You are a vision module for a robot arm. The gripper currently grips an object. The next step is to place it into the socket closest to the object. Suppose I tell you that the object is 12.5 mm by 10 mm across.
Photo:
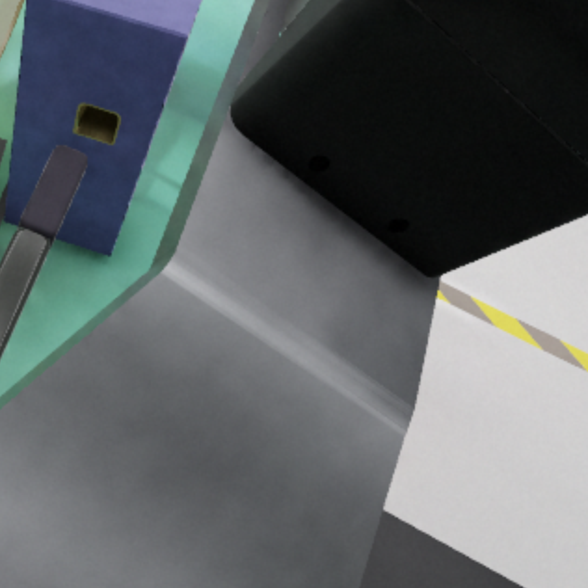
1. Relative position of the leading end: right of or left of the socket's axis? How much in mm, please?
3.5 mm left

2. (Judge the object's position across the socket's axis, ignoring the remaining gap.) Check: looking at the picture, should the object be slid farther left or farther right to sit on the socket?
Farther right

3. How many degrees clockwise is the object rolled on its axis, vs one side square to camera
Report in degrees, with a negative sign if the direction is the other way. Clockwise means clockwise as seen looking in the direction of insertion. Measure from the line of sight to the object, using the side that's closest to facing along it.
-4

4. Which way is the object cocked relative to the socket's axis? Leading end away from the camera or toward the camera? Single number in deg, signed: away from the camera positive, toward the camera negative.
1

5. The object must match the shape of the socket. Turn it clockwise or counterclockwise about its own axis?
Counterclockwise

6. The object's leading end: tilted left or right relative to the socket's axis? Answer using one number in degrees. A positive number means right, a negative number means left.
1

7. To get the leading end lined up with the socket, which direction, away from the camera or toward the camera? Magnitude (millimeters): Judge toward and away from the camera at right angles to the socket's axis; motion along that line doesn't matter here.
3.8 mm away

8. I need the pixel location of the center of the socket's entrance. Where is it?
(96, 123)

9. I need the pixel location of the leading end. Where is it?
(70, 158)

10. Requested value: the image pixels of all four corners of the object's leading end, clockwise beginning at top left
(59, 139), (90, 153), (82, 175), (51, 162)

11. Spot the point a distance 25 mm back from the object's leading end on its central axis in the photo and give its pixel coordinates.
(46, 209)

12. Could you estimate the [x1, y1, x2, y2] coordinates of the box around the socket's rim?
[74, 103, 119, 143]

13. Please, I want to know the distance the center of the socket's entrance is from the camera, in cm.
25.5 cm

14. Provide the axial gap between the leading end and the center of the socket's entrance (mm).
24.3

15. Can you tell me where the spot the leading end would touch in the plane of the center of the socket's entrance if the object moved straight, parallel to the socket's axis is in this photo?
(91, 111)

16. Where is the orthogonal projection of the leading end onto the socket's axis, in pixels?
(76, 170)
